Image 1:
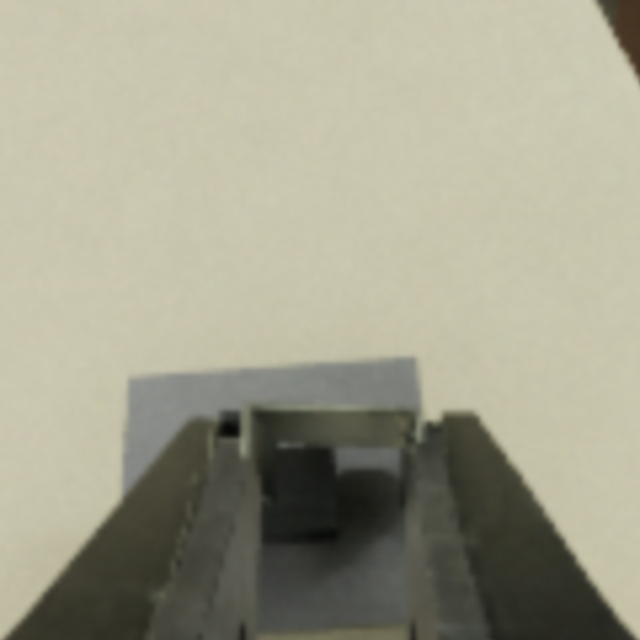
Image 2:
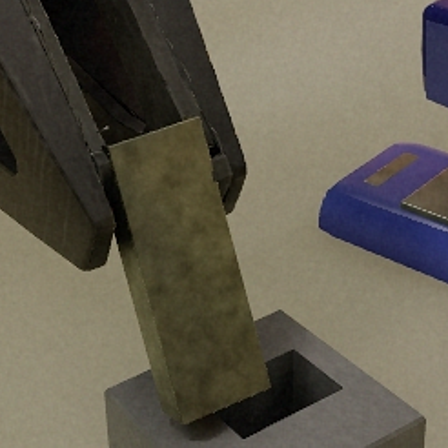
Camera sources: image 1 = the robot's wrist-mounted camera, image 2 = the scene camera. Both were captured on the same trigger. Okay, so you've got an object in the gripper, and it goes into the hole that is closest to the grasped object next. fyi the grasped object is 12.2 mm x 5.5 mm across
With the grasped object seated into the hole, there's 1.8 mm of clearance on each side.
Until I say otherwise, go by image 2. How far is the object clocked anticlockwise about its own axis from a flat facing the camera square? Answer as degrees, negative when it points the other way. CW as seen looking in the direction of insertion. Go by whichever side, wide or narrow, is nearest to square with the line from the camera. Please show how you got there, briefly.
Across its leading end, its midline runs from (172, 418) to (259, 381)
Square to the camera, that would run from (167, 410) to (267, 388)
So it's rolled about 24° anticlockwise
=> 24

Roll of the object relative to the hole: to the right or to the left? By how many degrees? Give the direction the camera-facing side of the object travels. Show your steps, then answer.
Across its leading end, its midline runs from (172, 418) to (259, 381)
Matched to the hole, that would run from (175, 419) to (256, 380)
So it's rolled about 6° to the left
=> 6° left

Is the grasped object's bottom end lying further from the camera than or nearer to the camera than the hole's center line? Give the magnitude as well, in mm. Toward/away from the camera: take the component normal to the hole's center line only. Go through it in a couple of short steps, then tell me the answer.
Image 2: leading end at (216, 399), hole at (269, 391)
Image 1: leading end at (339, 472), hole at (251, 496)
Let g be the gap along the axis, d the offset away from image 2's camera, and s the offset to the right in image 2
s ≈ -6.3 mm
In image 2 it looks -1.3 mm out along the axis: 0.75 g + 0.66 d + 0.02 s = -1.3
In image 1 it looks 0.0 mm out along the axis: 0.4 g - 0.59 d + 0.71 s = 0.0
Solving: g = 3.2 mm, d = -5.4 mm
=> 5.4 mm nearer

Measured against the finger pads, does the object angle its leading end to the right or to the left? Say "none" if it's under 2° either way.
none

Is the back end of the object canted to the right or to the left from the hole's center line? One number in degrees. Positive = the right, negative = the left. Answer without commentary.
-13

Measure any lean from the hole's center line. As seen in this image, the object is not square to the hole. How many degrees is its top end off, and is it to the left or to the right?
13 degrees, to the left

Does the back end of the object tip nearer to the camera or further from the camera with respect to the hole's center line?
Further
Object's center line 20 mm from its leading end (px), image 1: (335, 460)
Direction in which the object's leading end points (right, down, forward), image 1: [0.01, 0.39, 0.92]
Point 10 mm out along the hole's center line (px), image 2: (269, 327)
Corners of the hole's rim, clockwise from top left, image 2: (195, 395), (293, 348), (344, 388), (243, 439)
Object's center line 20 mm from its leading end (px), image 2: (174, 242)
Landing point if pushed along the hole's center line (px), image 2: (217, 419)
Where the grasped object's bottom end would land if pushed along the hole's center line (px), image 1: (340, 487)

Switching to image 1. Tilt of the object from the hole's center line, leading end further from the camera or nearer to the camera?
Further

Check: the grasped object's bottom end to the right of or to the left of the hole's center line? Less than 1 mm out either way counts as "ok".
Right
